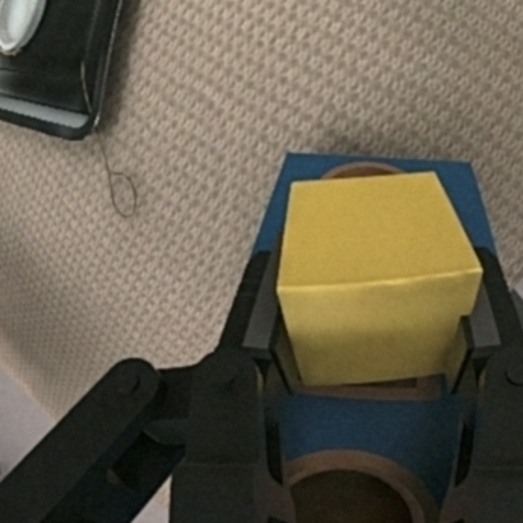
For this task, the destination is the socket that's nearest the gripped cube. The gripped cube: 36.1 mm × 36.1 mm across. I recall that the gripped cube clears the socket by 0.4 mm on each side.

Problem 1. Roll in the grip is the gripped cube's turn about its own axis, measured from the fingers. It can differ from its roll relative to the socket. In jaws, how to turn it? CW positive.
+6°
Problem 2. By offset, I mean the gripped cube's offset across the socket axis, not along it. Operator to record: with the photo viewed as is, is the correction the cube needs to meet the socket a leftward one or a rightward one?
Leftward
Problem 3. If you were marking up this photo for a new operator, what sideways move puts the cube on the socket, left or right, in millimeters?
Left, 3 mm
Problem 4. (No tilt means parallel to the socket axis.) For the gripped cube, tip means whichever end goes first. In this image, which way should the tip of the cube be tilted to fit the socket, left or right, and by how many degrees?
Left, 5 degrees
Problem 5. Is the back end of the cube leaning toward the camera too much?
No
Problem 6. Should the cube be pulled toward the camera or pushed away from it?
pushed
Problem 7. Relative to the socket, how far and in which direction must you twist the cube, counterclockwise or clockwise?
Twist it 8° clockwise.
